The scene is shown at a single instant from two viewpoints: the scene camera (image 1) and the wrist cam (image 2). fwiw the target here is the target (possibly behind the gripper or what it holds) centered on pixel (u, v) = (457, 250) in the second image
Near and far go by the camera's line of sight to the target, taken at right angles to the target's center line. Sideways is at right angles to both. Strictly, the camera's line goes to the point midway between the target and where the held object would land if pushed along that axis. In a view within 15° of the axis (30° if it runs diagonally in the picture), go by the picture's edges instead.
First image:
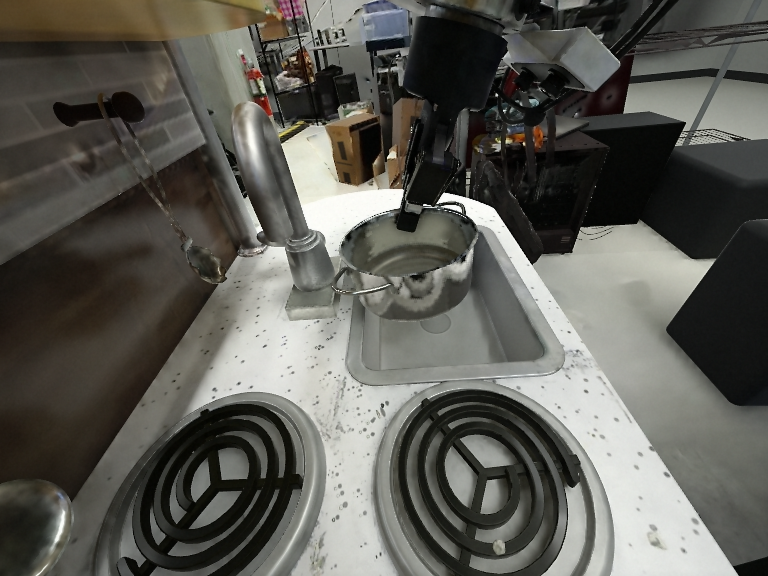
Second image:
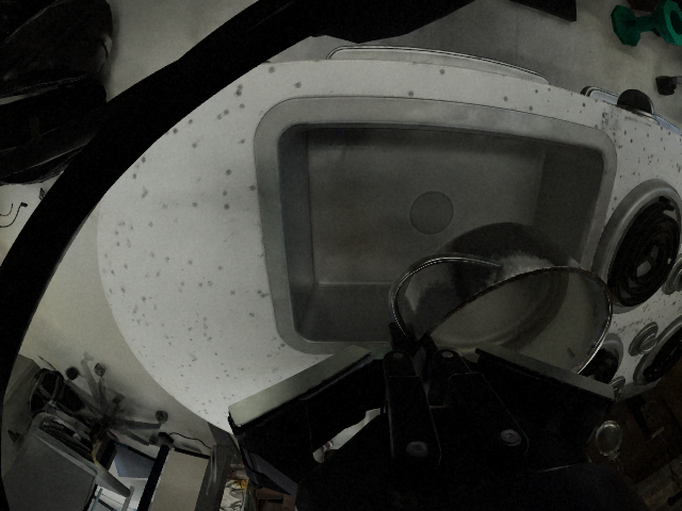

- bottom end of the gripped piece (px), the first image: [413, 286]
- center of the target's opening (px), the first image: [435, 282]
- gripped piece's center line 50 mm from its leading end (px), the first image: [407, 245]
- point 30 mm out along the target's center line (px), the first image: [435, 260]
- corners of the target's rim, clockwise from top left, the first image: [369, 237], [480, 228], [550, 359], [361, 371]
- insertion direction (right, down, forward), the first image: [0.09, 0.77, 0.63]
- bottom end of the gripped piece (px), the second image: [484, 293]
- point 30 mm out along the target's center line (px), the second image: [473, 274]
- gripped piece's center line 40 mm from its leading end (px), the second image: [503, 335]
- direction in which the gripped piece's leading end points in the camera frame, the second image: [0.04, -0.54, 0.84]
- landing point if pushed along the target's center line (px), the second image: [478, 283]
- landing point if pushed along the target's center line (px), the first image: [413, 295]

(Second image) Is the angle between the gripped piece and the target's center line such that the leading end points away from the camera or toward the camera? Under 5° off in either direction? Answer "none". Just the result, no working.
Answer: none

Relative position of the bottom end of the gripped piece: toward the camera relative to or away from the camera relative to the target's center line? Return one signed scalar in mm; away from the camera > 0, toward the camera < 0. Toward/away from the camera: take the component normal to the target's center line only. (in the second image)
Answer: 33.4

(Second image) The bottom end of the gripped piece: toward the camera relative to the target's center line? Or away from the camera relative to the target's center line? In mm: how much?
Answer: away, 33.4 mm

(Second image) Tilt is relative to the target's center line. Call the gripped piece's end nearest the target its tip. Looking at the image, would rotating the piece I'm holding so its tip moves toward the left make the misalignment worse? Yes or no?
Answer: No

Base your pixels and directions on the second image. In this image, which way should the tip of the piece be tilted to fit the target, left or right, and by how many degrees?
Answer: Left, 4 degrees

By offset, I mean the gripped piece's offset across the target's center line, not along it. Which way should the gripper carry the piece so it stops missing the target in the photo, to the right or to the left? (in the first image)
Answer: It should carry it to the right.

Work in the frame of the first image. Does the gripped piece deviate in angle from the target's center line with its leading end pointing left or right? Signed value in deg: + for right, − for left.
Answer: 5

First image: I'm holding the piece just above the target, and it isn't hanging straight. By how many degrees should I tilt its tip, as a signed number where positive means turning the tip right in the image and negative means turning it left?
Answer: -5°

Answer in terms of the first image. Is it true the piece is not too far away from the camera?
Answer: Yes

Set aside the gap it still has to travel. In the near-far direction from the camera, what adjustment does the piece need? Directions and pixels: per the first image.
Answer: Move it farther from the camera.
